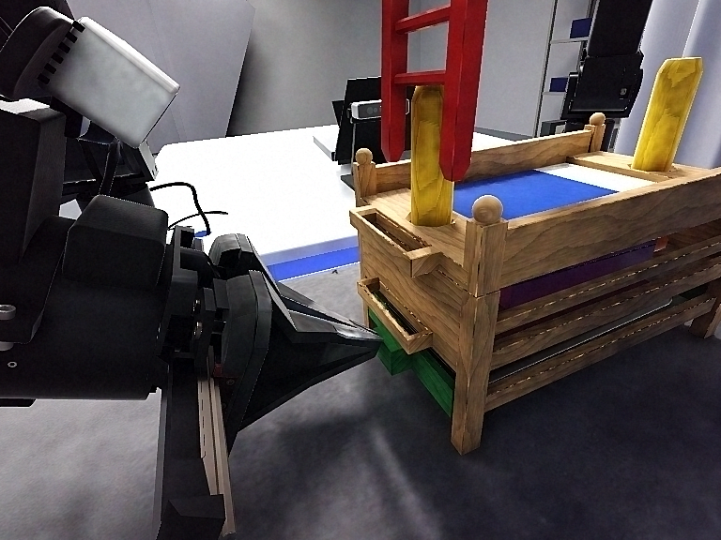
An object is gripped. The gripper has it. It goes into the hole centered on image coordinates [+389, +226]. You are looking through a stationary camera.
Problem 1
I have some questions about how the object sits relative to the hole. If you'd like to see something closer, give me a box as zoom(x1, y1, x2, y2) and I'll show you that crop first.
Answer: zoom(290, 0, 680, 390)
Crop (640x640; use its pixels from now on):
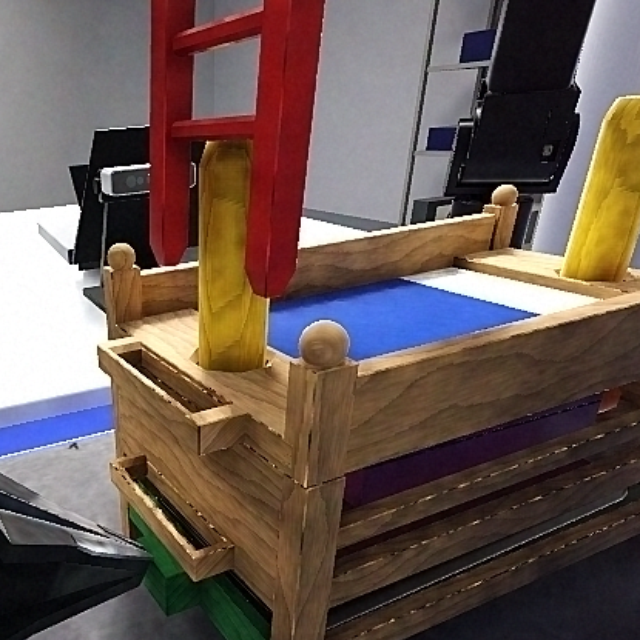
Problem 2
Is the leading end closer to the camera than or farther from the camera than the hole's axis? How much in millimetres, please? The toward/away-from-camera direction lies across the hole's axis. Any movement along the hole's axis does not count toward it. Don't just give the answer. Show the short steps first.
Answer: Leading end at [211, 278], hole at [163, 372]
Gap along the axis ≈ 27.4 mm
Pushed straight in, it lands at [210, 393]
Its miss has a component of 22.6 px closer to the camera
Scale that way ≈ 1.58 px/mm
Offset = 22.6 / 1.58 = 14.3 mm
Final answer: 14.3 mm closer
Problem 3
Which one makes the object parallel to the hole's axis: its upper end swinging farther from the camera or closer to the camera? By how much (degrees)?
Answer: 3° closer
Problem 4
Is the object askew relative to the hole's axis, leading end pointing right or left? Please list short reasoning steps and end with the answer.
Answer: Leading end at [211, 278]
30 mm back along its center line: [219, 123]
If it were straight, that would be at [213, 124]
The difference has a component of 6.9 px right
At about 5.2 px/mm, that's 6.9 / 5.2 = 1.3 mm
Its upper end leans asin(1.3 / 30) = 2° that way, so its leading end points left
Final answer: Left
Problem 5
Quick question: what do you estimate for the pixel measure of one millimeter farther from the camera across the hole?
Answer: 1.5
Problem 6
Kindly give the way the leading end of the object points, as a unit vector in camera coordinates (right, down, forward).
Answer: [0.02, 0.90, 0.44]
